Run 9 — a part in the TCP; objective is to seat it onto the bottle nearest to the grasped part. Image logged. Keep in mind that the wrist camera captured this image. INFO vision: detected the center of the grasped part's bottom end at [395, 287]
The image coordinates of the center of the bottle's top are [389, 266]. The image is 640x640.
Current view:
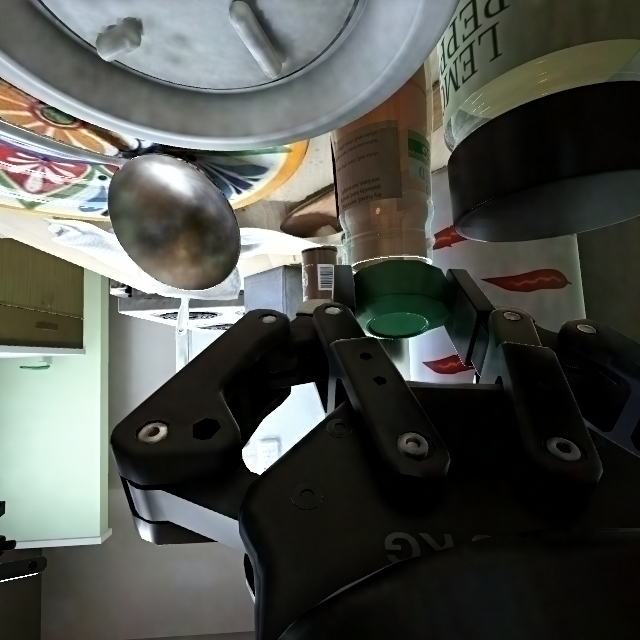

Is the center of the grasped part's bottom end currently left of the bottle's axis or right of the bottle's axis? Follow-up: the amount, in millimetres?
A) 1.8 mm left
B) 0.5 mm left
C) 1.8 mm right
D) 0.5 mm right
C
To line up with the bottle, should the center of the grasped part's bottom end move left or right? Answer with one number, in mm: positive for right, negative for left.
-1.8
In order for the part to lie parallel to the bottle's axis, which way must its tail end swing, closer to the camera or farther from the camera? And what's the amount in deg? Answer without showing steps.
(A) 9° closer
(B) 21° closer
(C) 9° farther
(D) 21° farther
D
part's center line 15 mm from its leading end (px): [397, 320]
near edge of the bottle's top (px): [388, 256]
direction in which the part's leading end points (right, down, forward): [0.03, -0.90, 0.44]
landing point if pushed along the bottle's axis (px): [394, 266]
